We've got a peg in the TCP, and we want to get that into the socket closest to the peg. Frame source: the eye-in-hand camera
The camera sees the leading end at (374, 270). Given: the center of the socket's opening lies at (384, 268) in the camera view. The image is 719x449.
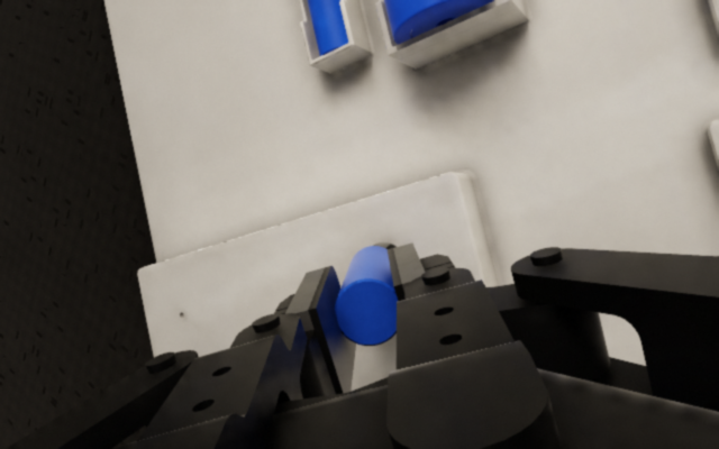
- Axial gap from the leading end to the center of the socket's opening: 6.4 mm
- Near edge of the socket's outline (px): (407, 263)

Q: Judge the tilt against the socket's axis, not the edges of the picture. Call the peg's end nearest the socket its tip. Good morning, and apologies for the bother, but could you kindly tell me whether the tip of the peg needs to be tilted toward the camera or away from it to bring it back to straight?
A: Toward
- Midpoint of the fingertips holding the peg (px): (371, 302)
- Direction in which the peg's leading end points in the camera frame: [0.05, -0.12, 0.99]

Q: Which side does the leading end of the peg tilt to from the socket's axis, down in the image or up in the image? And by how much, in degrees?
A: Up, 11°

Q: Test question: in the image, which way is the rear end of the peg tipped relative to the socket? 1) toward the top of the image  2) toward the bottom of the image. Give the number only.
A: 2
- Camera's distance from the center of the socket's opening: 18.1 cm
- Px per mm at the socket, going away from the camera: 2.7
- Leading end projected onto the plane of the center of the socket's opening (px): (383, 268)
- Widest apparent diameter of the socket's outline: 52 px
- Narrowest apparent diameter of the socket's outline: 45 px
